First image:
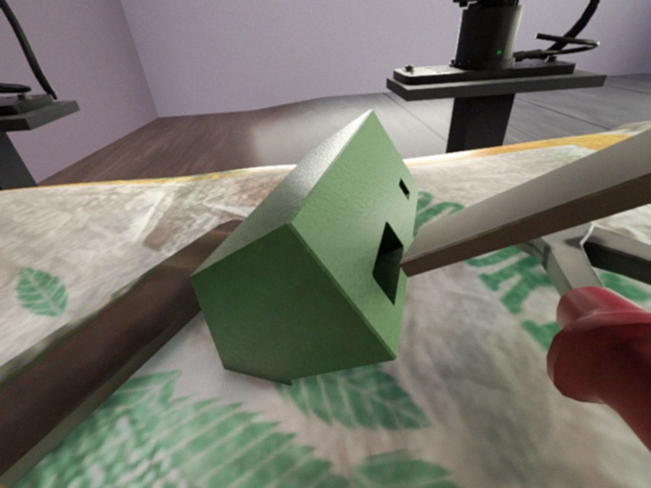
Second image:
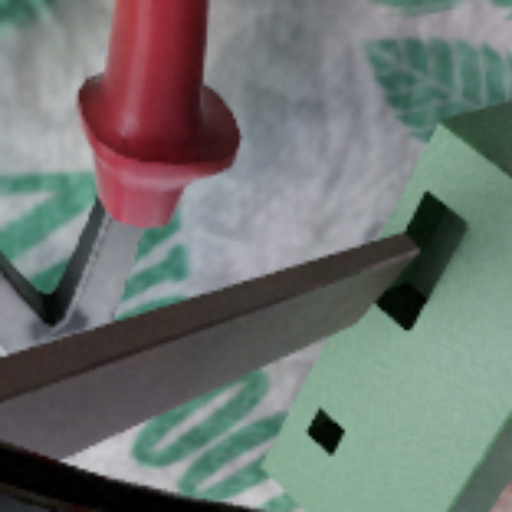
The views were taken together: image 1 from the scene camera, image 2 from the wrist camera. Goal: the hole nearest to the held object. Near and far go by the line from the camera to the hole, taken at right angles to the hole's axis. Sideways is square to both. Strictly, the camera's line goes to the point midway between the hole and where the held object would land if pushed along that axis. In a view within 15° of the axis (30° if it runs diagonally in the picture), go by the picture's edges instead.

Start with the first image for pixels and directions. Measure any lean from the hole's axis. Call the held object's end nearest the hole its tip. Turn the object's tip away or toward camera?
toward
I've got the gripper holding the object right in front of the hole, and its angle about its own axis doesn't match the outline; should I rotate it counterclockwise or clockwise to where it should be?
Rotate it 9° counterclockwise.
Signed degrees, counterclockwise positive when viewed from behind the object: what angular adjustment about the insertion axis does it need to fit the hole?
+9
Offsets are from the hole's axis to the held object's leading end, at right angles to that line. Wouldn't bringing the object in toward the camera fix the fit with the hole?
Yes
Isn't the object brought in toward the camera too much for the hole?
No
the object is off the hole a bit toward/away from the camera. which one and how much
away, 5.7 mm
